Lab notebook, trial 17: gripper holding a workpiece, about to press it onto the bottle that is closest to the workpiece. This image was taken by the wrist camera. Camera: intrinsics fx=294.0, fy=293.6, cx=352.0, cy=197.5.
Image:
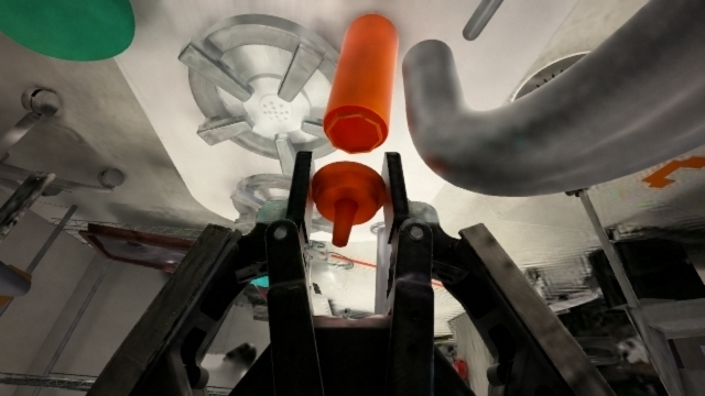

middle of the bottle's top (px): (354, 136)
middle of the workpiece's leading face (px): (348, 188)
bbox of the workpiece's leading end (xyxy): [311, 159, 385, 212]
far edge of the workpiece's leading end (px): (346, 212)
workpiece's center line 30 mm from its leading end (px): (343, 241)
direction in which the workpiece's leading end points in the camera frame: [0.05, -0.73, 0.68]
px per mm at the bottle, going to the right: 1.9
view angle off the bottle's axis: 45°
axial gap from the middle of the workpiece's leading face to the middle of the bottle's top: 31.5 mm
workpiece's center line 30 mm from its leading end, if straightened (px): (342, 247)
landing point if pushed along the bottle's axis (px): (353, 139)

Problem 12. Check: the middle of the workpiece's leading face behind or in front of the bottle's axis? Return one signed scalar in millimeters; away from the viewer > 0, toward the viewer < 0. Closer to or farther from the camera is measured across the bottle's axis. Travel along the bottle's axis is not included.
2.7

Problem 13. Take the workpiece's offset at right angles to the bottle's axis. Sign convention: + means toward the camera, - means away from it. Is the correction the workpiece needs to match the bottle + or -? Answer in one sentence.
The correction is +.

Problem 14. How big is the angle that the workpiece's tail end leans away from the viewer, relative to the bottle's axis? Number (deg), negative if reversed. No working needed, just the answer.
-10

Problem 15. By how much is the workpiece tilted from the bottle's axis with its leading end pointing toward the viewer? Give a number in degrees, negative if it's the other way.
-10
